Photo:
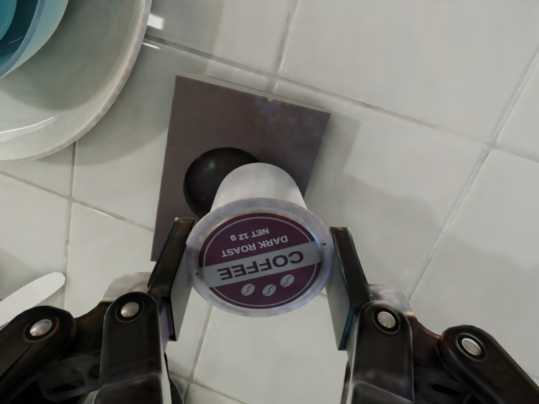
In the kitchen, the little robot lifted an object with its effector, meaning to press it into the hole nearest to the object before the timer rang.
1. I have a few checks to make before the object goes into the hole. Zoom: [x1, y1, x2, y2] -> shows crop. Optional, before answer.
[120, 100, 380, 360]
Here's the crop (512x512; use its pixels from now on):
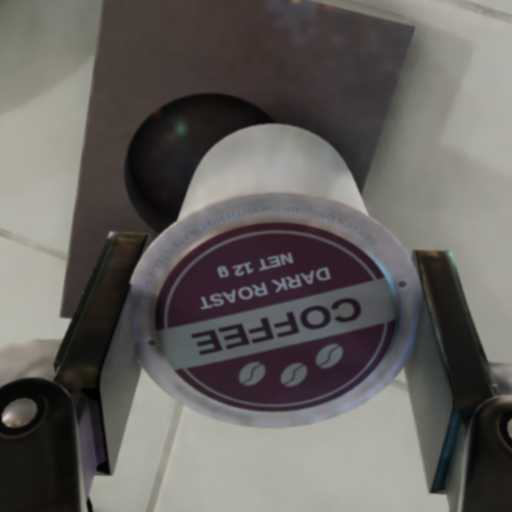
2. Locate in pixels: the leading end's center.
(272, 196)
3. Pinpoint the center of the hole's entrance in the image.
(210, 174)
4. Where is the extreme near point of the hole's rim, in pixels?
(193, 94)
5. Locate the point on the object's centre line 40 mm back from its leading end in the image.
(275, 304)
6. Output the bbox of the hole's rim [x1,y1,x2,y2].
[124, 93, 293, 248]
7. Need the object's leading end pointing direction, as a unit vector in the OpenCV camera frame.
[-0.04, -0.48, 0.87]
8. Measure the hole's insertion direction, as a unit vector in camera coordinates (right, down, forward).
[-0.15, -0.43, 0.89]
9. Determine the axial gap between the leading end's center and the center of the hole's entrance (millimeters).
9 mm
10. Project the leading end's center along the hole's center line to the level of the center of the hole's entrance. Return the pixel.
(268, 181)
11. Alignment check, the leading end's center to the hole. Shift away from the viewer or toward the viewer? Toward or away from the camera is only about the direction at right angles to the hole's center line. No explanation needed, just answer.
toward
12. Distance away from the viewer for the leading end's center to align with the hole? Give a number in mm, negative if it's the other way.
-5
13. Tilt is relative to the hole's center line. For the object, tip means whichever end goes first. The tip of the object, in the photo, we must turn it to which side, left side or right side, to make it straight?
left
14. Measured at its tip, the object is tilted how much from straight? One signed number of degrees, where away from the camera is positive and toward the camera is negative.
-3°
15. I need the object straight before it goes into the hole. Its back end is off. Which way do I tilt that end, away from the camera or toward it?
Toward the camera.
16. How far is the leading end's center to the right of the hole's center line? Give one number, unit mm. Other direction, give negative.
13
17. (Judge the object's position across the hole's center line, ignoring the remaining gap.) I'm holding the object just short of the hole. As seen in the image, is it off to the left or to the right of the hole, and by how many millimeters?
To the right, 13 mm
